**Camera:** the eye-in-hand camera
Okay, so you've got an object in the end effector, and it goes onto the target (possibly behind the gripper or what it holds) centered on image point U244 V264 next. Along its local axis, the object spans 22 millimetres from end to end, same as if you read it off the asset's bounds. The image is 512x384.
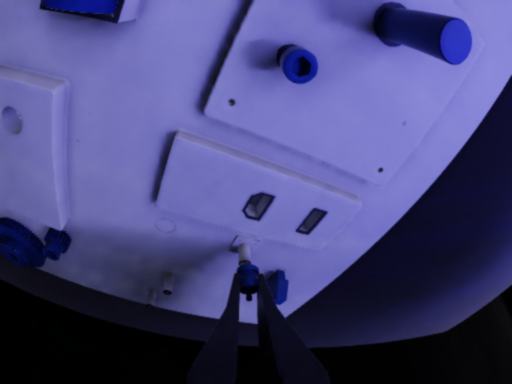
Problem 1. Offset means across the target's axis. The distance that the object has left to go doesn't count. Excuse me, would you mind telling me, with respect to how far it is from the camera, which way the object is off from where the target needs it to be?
Too near the camera
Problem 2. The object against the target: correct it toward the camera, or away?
away
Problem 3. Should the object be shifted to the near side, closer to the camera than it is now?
No
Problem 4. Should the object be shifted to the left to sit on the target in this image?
Yes
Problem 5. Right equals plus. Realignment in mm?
-2 mm
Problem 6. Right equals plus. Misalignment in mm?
2 mm
